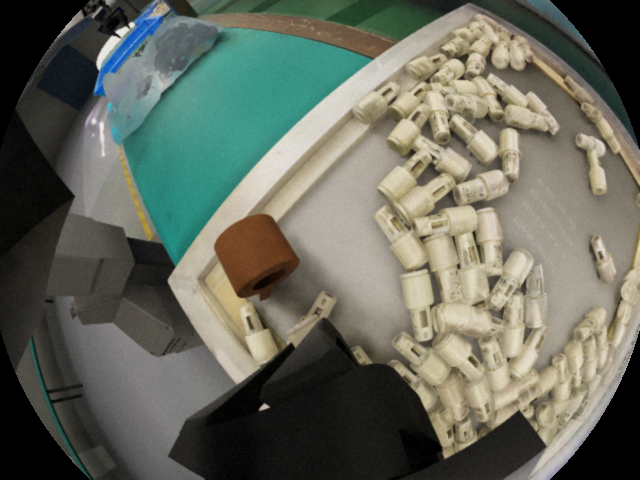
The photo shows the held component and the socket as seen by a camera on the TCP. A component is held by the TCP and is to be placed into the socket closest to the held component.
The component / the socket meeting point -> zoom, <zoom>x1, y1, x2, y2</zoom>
<zoom>240, 240, 370, 370</zoom>
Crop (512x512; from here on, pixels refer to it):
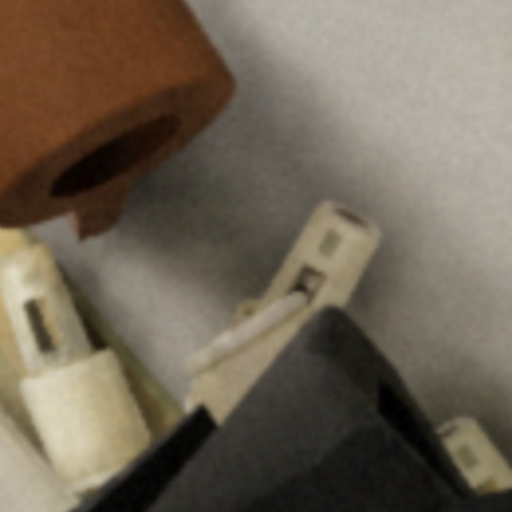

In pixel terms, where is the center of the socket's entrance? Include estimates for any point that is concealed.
[116, 157]

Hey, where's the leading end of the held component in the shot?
[239, 324]

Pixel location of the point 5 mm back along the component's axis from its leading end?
[260, 355]

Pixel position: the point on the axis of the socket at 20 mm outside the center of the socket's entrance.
[189, 277]

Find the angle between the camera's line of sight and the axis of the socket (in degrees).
77°

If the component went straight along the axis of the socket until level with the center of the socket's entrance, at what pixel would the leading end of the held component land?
[127, 144]

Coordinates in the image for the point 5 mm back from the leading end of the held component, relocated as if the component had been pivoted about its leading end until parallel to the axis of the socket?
[260, 355]

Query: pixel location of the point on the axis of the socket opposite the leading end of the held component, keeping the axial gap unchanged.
[225, 333]

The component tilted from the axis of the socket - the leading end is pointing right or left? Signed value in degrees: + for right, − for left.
0

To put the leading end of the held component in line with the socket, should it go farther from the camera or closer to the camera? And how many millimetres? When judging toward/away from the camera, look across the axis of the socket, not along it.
Can't tell exactly from this view: somewhere between 4.0 mm closer and 7.0 mm farther. A closer look or another angle would help.

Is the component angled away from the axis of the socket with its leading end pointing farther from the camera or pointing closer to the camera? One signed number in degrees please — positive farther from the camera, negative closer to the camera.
0
